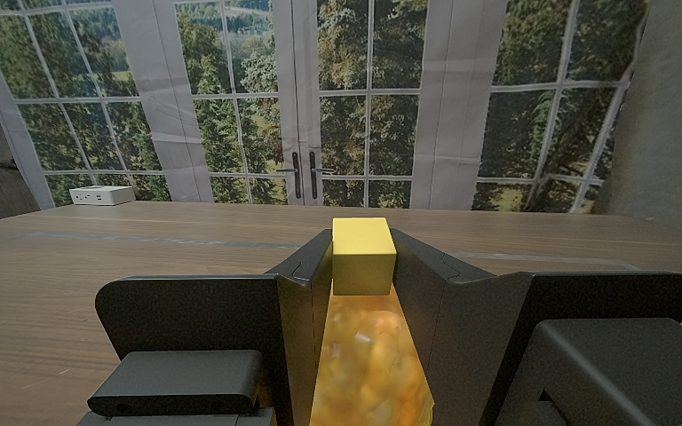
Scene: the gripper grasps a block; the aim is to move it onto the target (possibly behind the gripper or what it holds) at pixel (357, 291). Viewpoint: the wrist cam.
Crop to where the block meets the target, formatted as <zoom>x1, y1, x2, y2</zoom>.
<zoom>310, 200, 440, 330</zoom>
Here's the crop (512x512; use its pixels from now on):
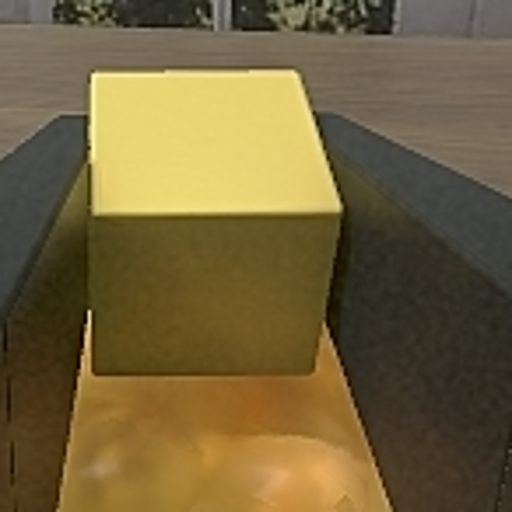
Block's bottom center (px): (194,294)
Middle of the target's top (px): (187,362)
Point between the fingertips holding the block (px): (179,156)
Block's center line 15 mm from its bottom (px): (200,200)
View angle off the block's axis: 43.0°
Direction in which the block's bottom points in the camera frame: [0.00, 0.84, 0.54]
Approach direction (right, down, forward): [0.01, 0.96, 0.29]
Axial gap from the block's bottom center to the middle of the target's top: 5.5 mm
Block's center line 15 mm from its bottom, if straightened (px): (196,181)
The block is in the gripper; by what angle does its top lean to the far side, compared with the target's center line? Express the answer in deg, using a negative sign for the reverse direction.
-15.4
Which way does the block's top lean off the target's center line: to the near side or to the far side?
Near side
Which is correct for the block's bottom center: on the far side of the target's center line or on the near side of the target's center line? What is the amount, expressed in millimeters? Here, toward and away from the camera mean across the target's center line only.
5.8 mm to the far side
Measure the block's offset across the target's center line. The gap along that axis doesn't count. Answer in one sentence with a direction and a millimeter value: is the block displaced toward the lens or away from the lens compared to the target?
It is displaced 5.8 mm away from the lens.
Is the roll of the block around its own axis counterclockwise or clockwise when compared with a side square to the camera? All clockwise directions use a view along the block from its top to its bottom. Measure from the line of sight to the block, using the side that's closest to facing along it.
Counterclockwise
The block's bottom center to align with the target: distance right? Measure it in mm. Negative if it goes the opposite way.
-0.7
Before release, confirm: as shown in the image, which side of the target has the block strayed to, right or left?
Right
